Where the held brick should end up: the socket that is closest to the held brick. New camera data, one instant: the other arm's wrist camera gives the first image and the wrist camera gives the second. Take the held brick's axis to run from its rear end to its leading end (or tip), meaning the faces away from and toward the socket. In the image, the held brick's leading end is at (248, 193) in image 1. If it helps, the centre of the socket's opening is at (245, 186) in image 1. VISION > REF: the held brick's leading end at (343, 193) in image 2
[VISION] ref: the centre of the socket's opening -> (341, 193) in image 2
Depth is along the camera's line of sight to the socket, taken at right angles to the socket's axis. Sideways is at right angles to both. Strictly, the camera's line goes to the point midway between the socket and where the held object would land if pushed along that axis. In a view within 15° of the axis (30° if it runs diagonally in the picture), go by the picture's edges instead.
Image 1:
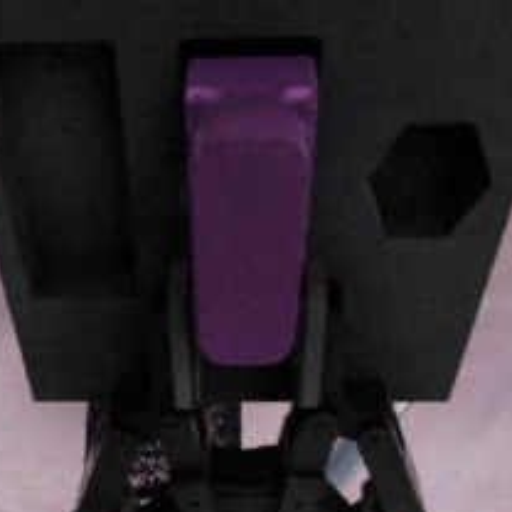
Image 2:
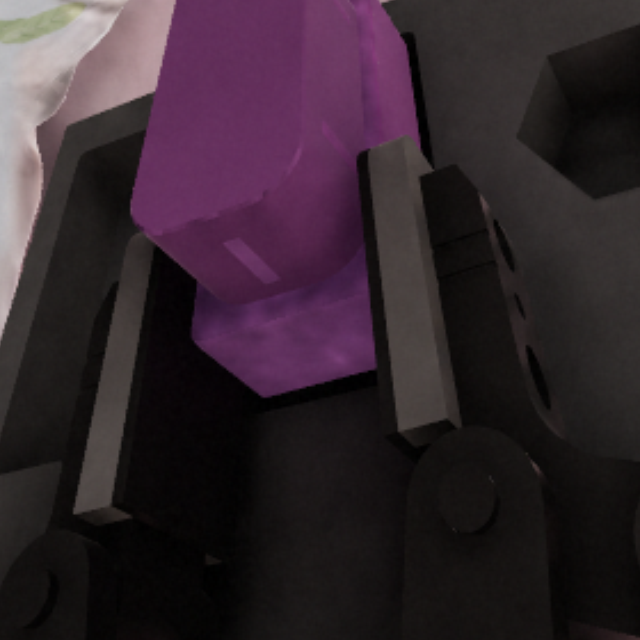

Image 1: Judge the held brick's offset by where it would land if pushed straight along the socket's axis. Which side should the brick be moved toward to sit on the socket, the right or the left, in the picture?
left
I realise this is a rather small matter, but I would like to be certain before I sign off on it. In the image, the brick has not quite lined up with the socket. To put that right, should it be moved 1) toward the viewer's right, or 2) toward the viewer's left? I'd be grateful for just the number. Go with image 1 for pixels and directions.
2
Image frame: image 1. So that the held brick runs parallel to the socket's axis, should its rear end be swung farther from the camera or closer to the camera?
farther
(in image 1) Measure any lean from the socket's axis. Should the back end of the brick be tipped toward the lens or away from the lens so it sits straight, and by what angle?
Away from the lens, 2°
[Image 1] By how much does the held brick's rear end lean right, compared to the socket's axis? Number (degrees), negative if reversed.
-1
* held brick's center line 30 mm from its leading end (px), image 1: (247, 252)
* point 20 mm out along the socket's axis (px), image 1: (245, 225)
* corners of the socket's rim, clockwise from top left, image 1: (174, 39), (323, 36), (298, 297), (186, 297)
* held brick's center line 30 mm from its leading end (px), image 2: (252, 82)
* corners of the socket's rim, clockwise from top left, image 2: (264, 85), (413, 29), (464, 364), (243, 417)
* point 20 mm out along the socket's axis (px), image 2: (286, 126)
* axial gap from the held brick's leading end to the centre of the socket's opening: 1.5 mm
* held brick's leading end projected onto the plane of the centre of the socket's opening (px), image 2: (346, 197)
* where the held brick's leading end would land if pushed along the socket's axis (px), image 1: (248, 190)
